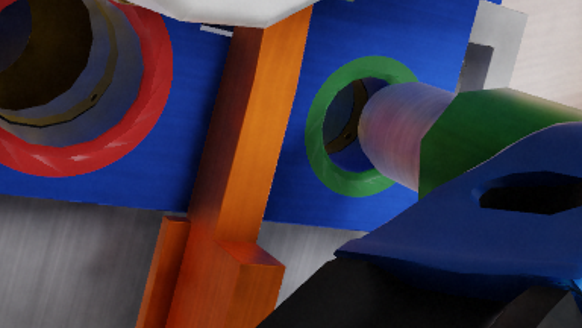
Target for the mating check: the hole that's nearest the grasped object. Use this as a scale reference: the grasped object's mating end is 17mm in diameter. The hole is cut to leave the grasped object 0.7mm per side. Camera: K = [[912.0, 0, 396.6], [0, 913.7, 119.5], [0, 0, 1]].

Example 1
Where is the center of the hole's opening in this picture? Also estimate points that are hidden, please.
[368, 127]

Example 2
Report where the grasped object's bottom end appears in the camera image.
[392, 124]

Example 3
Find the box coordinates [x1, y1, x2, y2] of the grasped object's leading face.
[355, 81, 428, 166]

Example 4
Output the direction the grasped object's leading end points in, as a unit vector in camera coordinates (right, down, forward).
[-0.55, -0.23, 0.80]

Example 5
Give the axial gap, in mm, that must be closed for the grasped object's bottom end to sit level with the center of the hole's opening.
12.4 mm

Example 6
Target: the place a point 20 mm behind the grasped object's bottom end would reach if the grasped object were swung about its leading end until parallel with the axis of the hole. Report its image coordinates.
[464, 154]

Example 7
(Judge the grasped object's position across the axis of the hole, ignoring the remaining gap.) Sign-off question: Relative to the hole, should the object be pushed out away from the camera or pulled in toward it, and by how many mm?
Out away from the camera, 4.4 mm

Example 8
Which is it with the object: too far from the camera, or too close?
Too close to the camera, 4.4 mm.
